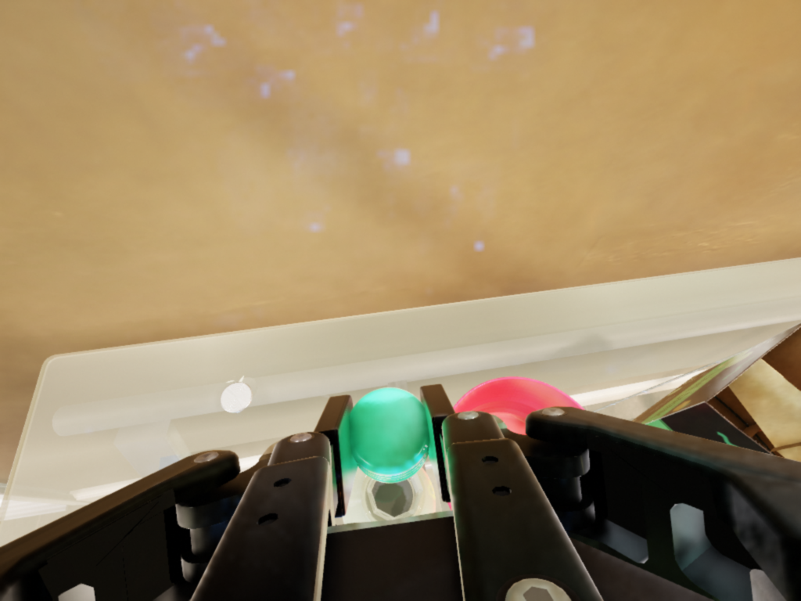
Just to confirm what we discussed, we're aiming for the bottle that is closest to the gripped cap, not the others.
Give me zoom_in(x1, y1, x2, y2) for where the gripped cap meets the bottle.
zoom_in(280, 350, 480, 550)
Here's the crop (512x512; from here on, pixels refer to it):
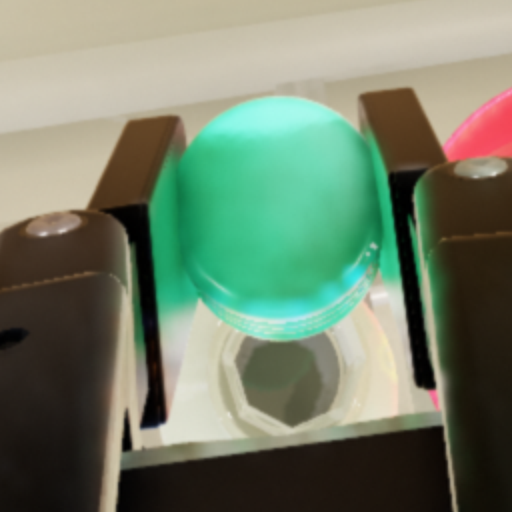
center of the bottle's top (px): (294, 357)
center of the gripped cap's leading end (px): (283, 233)
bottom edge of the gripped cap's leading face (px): (282, 342)
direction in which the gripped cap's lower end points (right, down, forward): [0.03, 0.56, 0.83]
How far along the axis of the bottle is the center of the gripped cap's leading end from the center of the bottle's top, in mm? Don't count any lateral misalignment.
Hard to tell when looking along the axis: roughly 17 to 34 mm. A side view would settle it.
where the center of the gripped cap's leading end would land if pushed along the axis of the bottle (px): (277, 263)
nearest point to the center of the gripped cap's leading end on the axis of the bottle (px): (303, 339)
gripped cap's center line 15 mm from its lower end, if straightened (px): (288, 207)
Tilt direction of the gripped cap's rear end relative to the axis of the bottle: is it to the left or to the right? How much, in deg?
left, 5°
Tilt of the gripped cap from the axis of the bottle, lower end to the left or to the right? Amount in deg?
right, 5°
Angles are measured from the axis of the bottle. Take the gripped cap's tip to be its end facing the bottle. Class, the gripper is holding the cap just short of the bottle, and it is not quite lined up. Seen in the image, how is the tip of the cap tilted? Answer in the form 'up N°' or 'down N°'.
down 3°
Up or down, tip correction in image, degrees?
Up 3°
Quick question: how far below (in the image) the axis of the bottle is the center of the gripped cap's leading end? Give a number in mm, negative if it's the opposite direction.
-12.5
